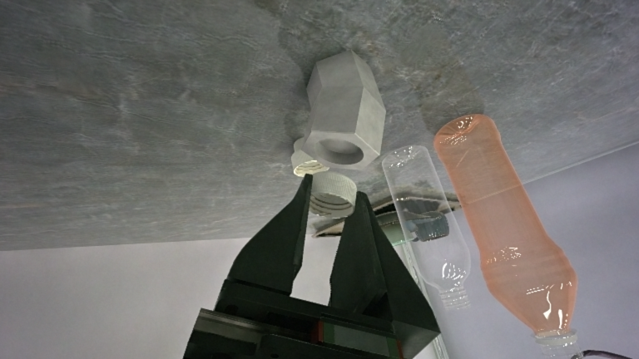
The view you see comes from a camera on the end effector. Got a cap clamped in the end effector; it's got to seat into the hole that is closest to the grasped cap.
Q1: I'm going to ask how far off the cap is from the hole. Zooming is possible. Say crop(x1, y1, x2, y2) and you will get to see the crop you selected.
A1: crop(280, 130, 390, 240)
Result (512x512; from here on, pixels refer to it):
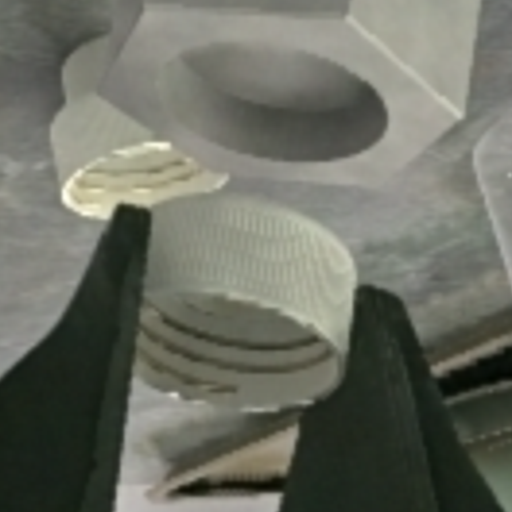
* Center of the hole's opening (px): [271, 106]
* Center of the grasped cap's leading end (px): [238, 255]
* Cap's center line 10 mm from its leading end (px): [225, 324]
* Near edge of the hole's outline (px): [283, 46]
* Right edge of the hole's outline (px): [386, 129]
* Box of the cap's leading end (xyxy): [123, 187, 356, 314]
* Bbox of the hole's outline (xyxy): [156, 42, 387, 162]
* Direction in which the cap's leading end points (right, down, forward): [0.18, -0.83, 0.53]
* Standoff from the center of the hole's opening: 21.6 mm
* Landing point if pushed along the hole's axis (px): [269, 106]
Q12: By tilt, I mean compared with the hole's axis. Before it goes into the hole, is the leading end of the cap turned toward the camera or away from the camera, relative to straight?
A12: away
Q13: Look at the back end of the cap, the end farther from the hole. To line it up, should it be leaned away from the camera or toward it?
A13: Away
